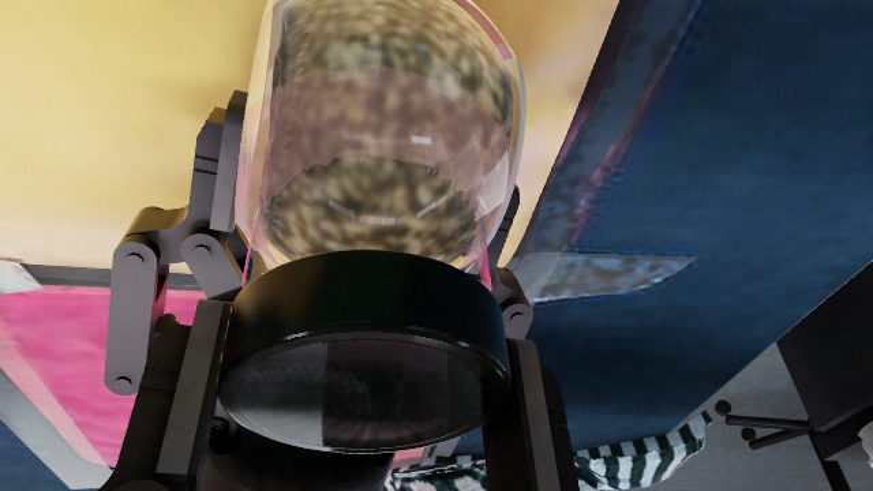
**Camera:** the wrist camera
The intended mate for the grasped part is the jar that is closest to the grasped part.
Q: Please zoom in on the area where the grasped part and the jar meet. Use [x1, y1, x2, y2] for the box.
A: [160, 100, 540, 480]
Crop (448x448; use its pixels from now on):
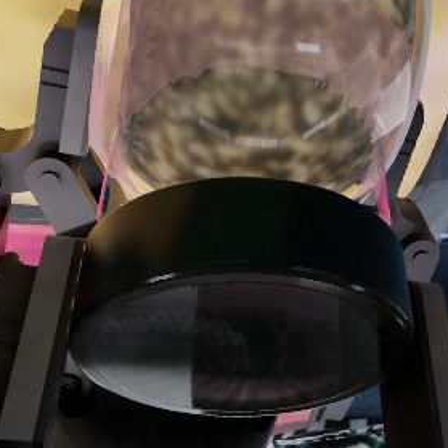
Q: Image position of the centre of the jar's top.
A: (248,192)
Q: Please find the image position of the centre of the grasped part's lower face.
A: (246,273)
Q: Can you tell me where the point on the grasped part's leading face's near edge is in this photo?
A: (250,174)
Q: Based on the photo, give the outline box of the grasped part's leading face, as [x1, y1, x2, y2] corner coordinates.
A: [80, 174, 404, 343]
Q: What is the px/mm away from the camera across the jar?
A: 2.8
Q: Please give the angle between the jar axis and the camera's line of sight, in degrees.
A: 53
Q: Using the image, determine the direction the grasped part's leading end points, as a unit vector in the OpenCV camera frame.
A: [-0.05, -0.78, 0.63]
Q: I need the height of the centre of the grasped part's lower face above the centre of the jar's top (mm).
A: 18.2
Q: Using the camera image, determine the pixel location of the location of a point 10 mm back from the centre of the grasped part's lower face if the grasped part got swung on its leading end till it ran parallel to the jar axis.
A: (244,317)
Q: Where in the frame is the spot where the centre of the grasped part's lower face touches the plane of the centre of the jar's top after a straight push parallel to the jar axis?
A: (249,201)
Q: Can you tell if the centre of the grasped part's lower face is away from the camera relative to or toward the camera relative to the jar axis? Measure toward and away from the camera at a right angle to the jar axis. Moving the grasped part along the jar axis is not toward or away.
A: away
